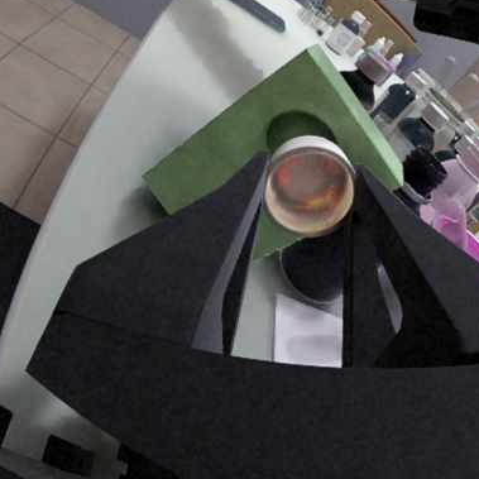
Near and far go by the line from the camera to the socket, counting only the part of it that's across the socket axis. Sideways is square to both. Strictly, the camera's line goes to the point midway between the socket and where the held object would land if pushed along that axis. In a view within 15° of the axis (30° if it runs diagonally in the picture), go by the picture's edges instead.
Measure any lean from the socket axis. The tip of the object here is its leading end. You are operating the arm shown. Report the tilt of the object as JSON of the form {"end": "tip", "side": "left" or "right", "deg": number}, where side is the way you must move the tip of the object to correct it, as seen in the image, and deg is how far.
{"end": "tip", "side": "right", "deg": 10.0}

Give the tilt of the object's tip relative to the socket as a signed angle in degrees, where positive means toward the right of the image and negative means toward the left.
-10.0°

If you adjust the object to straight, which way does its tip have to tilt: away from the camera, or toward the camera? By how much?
Toward the camera, 10.3 degrees

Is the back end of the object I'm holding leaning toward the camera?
Yes.

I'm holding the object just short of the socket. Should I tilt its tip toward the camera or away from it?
Toward the camera.

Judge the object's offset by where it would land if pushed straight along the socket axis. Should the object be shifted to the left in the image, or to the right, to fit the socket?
It should be shifted to the left.

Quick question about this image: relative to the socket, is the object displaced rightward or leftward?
It's displaced rightward.

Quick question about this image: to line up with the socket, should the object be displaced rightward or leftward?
It should be displaced leftward.
